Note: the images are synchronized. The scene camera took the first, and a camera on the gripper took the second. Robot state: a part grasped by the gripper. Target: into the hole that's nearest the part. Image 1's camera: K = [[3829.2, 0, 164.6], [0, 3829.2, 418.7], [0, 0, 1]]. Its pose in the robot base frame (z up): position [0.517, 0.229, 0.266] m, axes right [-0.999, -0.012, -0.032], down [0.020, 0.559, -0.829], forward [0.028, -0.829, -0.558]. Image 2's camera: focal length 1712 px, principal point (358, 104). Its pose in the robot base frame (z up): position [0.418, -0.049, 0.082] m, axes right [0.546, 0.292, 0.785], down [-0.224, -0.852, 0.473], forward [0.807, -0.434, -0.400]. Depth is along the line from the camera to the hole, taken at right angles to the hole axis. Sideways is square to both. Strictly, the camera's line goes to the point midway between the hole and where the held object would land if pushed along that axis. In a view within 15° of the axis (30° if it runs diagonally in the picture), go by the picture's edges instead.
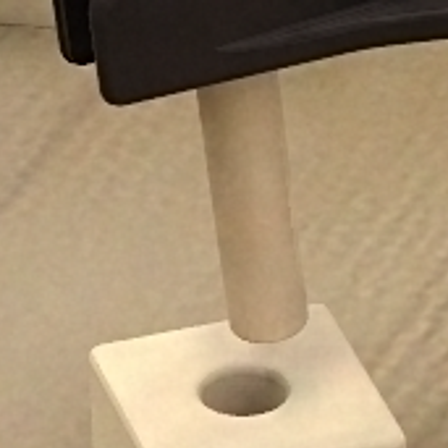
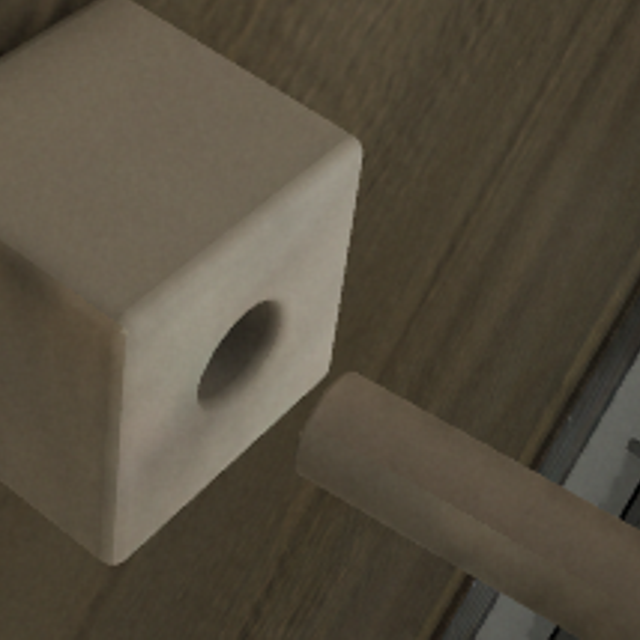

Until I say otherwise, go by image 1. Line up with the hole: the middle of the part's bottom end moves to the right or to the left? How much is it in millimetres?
Left, 3.0 mm

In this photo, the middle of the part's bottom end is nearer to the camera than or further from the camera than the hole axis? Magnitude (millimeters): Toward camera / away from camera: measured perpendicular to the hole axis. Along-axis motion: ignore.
Nearer, 1.8 mm

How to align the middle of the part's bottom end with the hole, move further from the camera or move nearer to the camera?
Further

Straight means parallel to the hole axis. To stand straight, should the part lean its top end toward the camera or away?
away

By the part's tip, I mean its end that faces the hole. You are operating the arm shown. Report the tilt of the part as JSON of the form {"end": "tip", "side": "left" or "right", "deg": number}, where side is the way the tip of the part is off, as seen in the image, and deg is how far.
{"end": "tip", "side": "right", "deg": 5}

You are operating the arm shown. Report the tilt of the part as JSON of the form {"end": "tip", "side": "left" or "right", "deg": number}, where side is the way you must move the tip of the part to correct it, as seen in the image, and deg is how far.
{"end": "tip", "side": "left", "deg": 5}
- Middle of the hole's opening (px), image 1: (243, 387)
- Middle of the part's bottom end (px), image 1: (269, 321)
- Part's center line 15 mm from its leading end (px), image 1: (254, 208)
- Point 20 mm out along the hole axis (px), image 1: (240, 235)
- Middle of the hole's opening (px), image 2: (244, 357)
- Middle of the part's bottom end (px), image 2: (323, 420)
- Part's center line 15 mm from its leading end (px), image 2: (492, 516)
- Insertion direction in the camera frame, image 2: [-0.79, -0.47, 0.40]
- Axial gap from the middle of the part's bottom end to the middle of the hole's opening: 9.8 mm
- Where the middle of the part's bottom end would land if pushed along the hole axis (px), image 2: (227, 353)
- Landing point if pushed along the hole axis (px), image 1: (270, 395)
